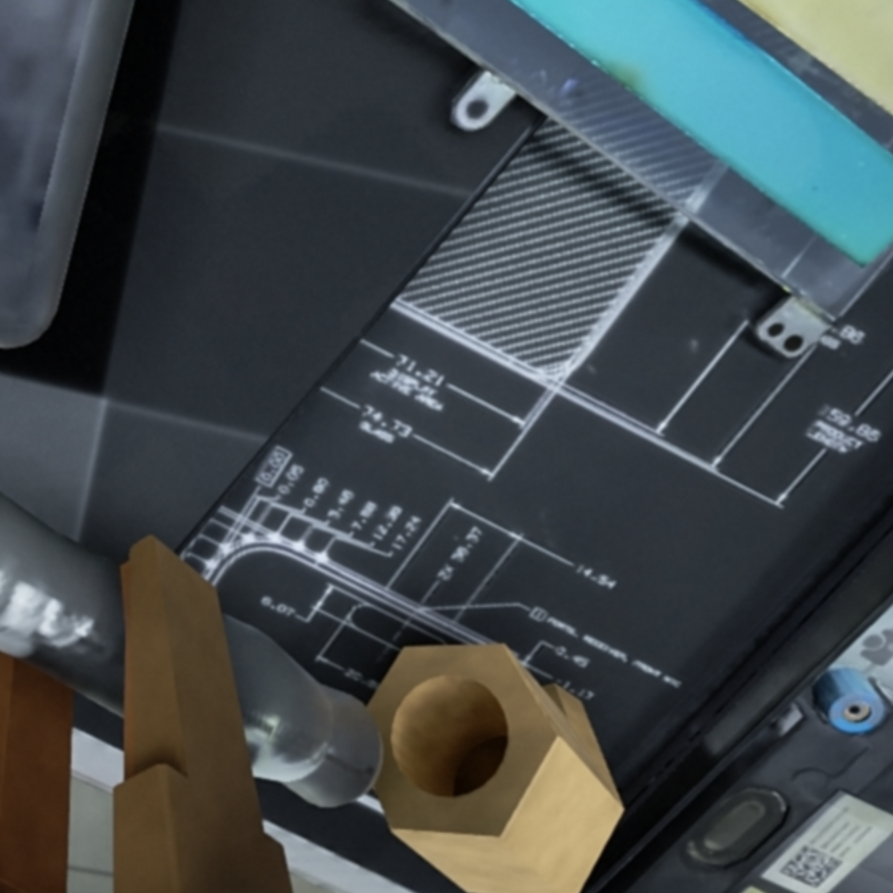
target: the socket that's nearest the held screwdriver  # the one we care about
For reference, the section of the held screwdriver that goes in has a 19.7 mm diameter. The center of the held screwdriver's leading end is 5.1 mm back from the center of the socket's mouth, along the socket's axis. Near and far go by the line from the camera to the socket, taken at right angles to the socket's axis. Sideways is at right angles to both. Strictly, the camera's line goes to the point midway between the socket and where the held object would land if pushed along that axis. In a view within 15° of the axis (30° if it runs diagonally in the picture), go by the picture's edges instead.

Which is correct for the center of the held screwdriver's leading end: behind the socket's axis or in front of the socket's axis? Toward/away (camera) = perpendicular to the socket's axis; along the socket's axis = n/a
Behind

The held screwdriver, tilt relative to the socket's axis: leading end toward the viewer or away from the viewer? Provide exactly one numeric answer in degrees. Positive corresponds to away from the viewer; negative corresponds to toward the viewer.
0

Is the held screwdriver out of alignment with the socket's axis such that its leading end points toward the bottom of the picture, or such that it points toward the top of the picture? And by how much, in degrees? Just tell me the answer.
Up, 8°

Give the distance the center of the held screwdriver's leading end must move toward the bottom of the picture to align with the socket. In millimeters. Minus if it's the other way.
-14.5

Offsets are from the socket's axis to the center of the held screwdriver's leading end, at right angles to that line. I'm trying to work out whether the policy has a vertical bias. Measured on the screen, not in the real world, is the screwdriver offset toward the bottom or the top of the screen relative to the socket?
Bottom

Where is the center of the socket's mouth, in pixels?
(447, 733)

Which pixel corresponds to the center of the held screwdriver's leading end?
(343, 754)

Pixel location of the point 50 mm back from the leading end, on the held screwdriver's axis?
(160, 660)

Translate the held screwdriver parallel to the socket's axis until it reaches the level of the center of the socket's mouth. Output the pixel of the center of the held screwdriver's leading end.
(357, 765)

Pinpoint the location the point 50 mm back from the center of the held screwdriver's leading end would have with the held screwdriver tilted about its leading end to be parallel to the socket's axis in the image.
(188, 623)
